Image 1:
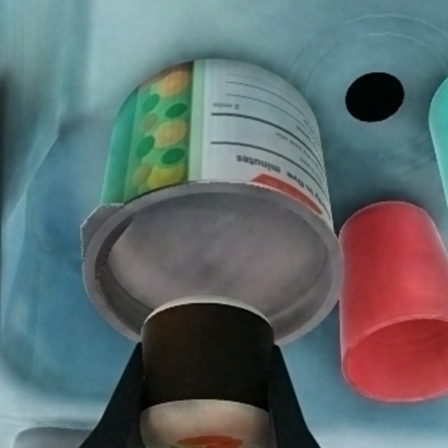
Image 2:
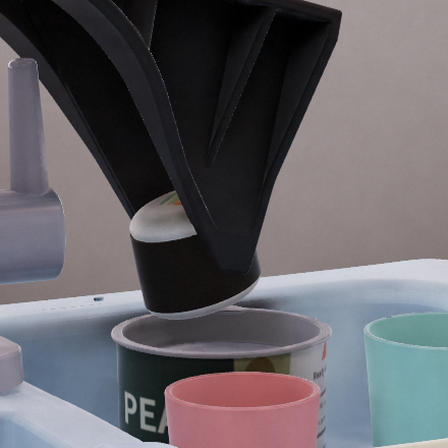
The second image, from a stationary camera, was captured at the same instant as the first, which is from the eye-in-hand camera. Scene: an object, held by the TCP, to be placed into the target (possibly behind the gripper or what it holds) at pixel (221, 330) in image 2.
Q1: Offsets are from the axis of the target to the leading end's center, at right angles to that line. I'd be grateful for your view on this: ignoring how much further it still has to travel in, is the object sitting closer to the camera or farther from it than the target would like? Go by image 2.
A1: closer
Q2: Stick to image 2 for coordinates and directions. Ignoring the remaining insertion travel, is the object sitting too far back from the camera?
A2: No.
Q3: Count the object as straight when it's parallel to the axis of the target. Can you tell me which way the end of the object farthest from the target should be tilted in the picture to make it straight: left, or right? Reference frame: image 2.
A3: Right
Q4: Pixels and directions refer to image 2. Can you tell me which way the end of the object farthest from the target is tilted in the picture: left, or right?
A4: Left
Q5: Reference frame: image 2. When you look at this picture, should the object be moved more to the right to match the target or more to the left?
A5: right
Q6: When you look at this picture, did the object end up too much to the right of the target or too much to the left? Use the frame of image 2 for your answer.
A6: left
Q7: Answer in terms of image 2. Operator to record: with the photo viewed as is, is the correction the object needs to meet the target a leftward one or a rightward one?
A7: Rightward
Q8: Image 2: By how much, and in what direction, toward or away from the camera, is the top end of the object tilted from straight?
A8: 9° toward the camera
